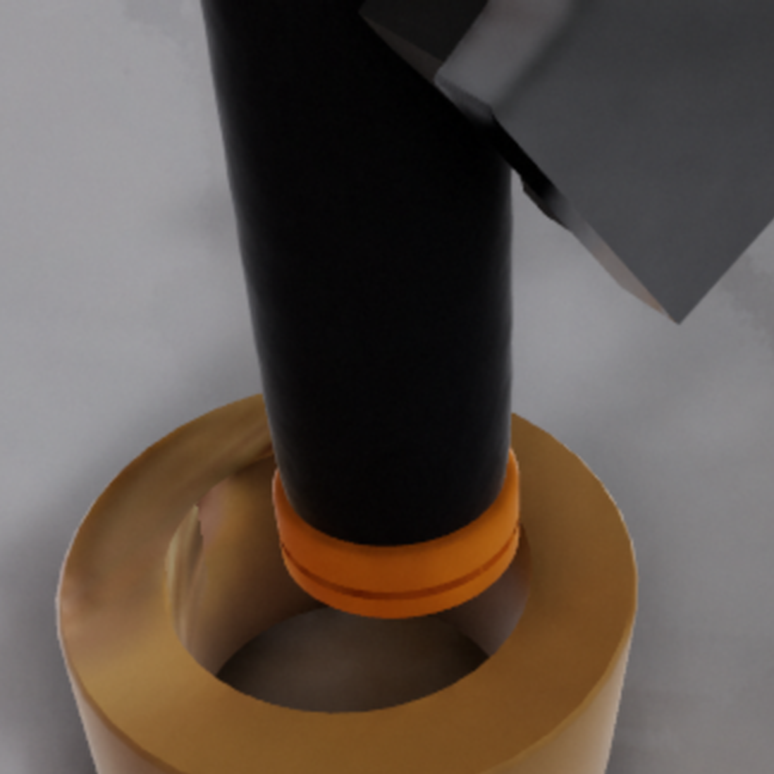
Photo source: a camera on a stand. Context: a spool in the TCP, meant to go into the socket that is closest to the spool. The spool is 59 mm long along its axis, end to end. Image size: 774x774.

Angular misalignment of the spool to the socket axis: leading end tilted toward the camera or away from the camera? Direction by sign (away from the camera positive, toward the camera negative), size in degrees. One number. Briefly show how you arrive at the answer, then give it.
Leading end at (399, 539)
30 mm back along its center line: (369, 158)
If it were straight, that would be at (403, 174)
The difference has a component of 19.3 px away from the camera
At about 9.5 px/mm, that's 19.3 / 9.5 = 2.0 mm
Its upper end leans asin(2.0 / 30) = 4° that way, so its leading end points toward the camera
Answer: -4
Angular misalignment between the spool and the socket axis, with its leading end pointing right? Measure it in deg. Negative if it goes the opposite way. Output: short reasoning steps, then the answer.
Leading end at (399, 539)
30 mm back along its center line: (369, 158)
If it were straight, that would be at (403, 174)
The difference has a component of 34.3 px left
At about 17.11 px/mm, that's 34.3 / 17.11 = 2.0 mm
Its upper end leans asin(2.0 / 30) = 4° that way, so its leading end points right
Answer: 4
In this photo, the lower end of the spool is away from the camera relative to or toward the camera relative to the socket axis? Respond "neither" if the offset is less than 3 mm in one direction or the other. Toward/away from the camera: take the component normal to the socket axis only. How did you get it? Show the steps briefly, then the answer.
Leading end at (399, 539), socket at (348, 566)
Gap along the axis ≈ 2.7 mm
Pushed straight in, it lands at (399, 564)
Its miss has a component of 1.8 px away from the camera
Scale that way ≈ 9.62 px/mm
Offset = 1.8 / 9.62 = 0.2 mm
Answer: neither
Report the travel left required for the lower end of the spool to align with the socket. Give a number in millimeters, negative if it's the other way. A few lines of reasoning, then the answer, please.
Leading end at (399, 539), socket at (348, 566)
Gap along the axis ≈ 2.7 mm
Pushed straight in, it lands at (399, 564)
Its miss has a component of 50.8 px right
Scale that way ≈ 13.19 px/mm
Offset = 50.8 / 13.19 = 3.9 mm
Answer: 3.9
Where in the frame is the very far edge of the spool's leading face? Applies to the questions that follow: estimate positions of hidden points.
(398, 464)
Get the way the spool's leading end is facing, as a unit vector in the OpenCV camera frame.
[0.09, 0.67, 0.73]
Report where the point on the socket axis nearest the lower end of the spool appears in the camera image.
(347, 541)
